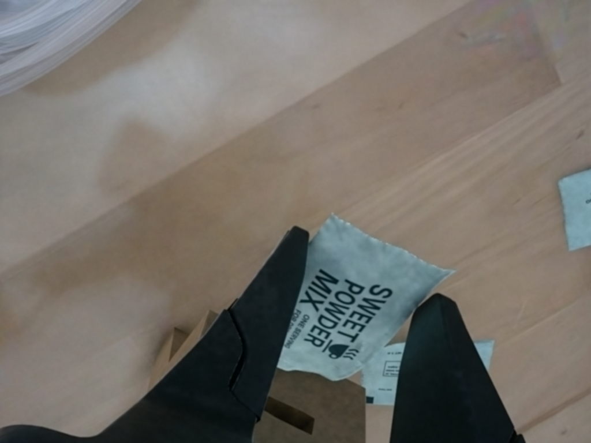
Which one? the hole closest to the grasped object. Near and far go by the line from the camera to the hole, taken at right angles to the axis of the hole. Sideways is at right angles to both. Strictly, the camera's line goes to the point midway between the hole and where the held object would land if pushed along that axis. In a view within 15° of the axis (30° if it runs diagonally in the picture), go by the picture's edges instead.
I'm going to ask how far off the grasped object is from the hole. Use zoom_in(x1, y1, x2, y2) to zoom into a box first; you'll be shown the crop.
zoom_in(150, 113, 480, 443)
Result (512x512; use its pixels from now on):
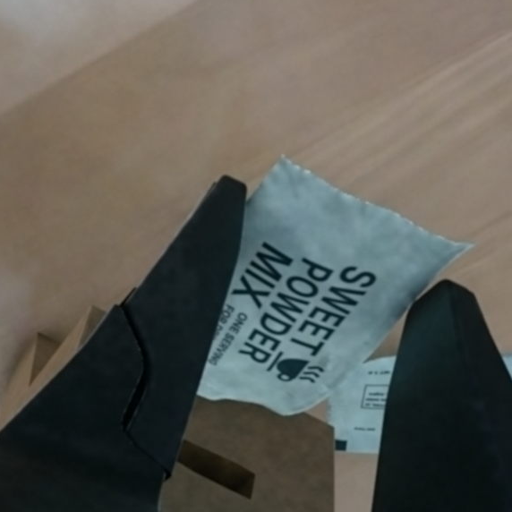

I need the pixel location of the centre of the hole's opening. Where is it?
[181, 450]

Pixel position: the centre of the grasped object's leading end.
[203, 389]

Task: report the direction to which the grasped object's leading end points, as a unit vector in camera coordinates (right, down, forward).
[-0.43, 0.60, 0.67]

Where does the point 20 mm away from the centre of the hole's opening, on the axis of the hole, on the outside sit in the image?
[235, 397]

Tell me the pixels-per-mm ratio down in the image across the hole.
5.3

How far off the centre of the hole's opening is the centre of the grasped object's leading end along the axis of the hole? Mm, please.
15.9 mm

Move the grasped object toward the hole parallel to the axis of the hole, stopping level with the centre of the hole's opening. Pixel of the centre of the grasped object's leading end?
[161, 432]

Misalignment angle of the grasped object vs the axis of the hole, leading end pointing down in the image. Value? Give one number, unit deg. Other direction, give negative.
0

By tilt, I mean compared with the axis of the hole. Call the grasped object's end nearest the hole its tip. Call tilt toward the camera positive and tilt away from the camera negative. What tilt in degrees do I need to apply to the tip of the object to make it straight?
+10°

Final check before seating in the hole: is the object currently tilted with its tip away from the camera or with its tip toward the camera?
It is tilted with its tip 10° away from the camera.

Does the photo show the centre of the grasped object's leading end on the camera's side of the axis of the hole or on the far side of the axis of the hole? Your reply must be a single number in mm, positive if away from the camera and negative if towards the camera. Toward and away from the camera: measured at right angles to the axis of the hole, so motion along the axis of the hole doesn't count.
-0.5

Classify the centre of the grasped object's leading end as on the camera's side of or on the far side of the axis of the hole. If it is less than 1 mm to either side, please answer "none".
none
